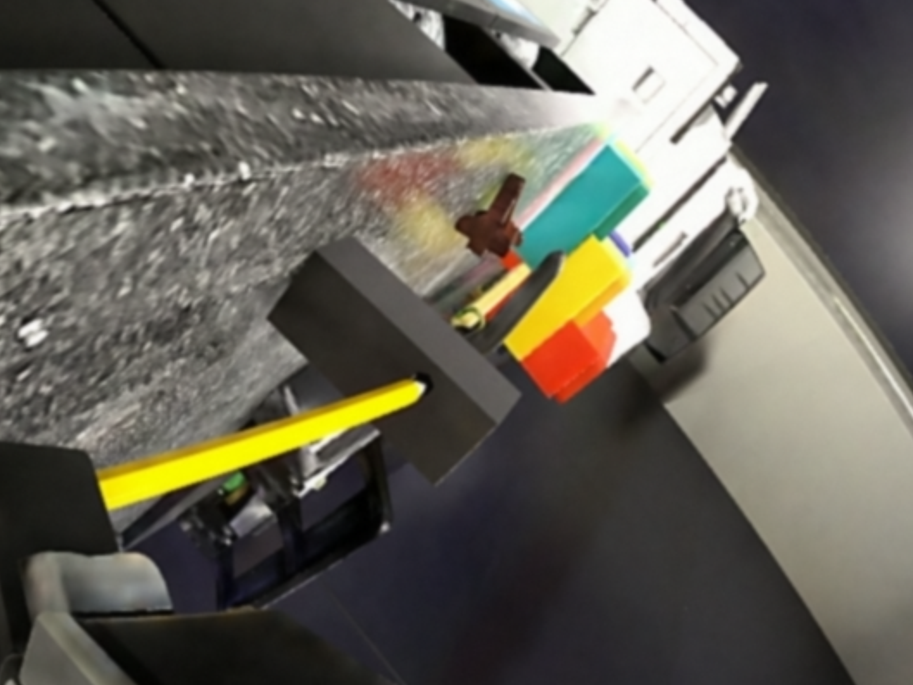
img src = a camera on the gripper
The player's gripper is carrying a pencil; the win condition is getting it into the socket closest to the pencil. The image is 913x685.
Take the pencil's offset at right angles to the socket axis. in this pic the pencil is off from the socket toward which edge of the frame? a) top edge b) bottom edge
a

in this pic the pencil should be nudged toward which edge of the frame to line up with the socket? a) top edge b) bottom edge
b

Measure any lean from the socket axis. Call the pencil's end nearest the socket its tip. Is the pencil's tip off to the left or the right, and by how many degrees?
The right, 4°

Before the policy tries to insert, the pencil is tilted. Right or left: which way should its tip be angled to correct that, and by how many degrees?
Left, 4 degrees

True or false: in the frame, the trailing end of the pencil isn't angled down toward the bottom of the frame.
True

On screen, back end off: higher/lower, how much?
Higher, 9°
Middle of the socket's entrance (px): (422, 383)
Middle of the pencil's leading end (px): (423, 386)
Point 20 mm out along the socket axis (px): (398, 404)
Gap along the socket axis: 4 mm
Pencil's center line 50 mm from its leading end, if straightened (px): (355, 444)
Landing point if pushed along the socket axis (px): (427, 382)
